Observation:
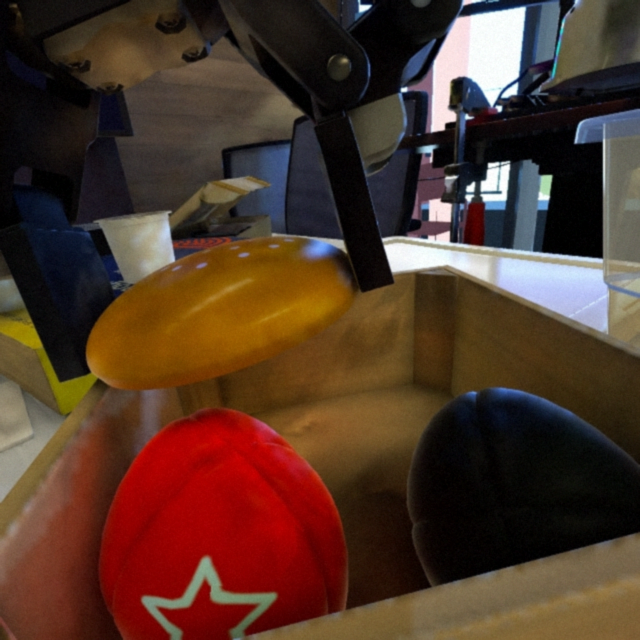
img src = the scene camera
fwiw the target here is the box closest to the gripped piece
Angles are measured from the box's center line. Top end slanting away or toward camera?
away
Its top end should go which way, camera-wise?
Toward the camera.
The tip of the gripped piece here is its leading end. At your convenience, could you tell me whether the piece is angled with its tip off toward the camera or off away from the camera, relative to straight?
Toward
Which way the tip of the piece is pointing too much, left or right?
It points too much to the right.
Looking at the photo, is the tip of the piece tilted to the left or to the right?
To the right.
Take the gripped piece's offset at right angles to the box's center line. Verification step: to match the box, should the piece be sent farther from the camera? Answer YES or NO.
NO
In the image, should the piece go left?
No
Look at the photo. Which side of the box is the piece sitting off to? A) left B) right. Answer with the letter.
A
